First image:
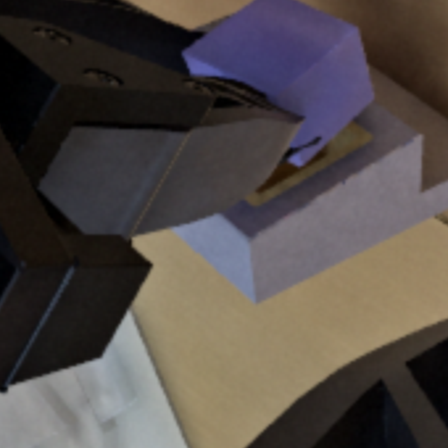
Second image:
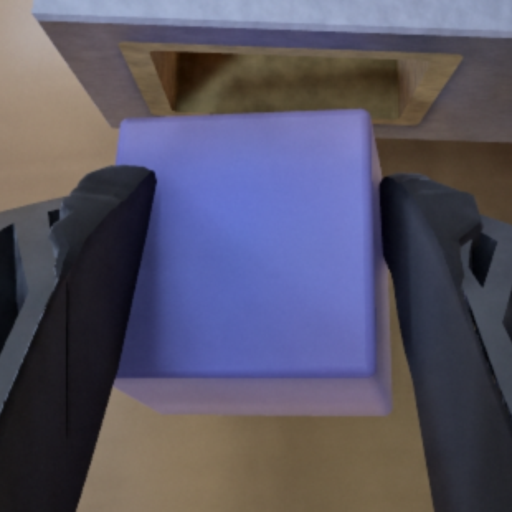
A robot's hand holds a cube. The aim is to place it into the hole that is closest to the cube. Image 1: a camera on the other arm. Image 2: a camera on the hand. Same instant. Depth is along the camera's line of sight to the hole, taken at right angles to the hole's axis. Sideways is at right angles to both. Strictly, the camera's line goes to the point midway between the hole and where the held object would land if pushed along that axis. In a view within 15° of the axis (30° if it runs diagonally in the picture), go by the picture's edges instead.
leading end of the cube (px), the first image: [296, 111]
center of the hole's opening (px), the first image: [273, 135]
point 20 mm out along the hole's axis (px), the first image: [268, 80]
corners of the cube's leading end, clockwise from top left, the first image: [212, 125], [292, 59], [376, 98], [301, 169]
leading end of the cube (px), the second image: [262, 154]
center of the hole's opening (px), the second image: [287, 89]
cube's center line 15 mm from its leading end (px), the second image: [258, 274]
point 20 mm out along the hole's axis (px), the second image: [282, 254]
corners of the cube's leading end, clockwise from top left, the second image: [118, 115], [369, 105], [385, 188], [176, 194]
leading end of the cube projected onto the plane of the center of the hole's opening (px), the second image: [264, 98]
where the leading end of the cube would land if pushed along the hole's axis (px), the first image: [298, 130]

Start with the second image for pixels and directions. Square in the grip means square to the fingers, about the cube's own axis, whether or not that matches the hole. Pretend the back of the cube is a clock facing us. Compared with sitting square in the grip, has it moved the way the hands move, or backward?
It has moved backward, 10°.

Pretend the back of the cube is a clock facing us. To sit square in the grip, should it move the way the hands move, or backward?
It should move the way the hands move, 10°.

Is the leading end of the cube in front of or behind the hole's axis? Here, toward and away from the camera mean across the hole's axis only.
behind

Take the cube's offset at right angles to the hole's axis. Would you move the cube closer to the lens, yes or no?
Yes

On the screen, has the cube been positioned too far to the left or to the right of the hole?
It has been positioned too far to the left.

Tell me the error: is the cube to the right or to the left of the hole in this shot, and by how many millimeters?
To the left, 3 millimeters

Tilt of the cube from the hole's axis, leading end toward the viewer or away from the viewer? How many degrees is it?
11° away

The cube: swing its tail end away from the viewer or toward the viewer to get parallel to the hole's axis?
away

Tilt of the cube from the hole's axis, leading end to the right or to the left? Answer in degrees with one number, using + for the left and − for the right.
0

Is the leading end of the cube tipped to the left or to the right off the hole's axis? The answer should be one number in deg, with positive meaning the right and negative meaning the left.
0

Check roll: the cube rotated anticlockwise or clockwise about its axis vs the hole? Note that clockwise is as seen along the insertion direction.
anticlockwise

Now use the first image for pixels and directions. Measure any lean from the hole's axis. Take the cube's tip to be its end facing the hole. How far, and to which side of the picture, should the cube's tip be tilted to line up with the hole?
9° to the left

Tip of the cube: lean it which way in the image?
Left
